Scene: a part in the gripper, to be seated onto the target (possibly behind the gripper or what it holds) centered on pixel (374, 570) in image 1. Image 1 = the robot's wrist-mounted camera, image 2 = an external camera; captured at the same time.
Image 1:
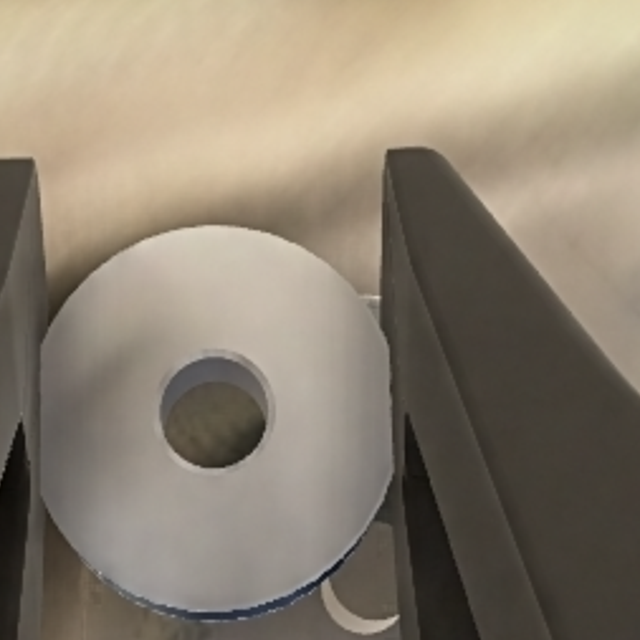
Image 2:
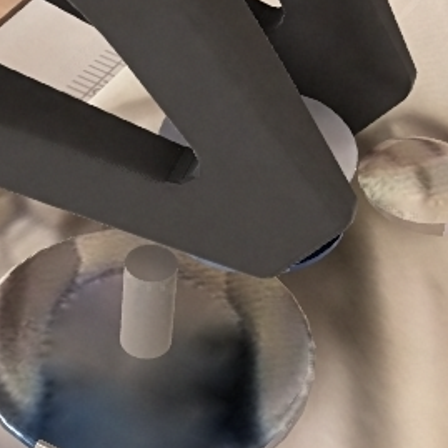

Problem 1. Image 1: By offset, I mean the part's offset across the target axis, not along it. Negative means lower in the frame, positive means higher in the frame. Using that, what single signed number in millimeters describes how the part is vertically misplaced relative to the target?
+7.4 mm
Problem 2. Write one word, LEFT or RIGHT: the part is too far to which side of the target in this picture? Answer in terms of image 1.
LEFT
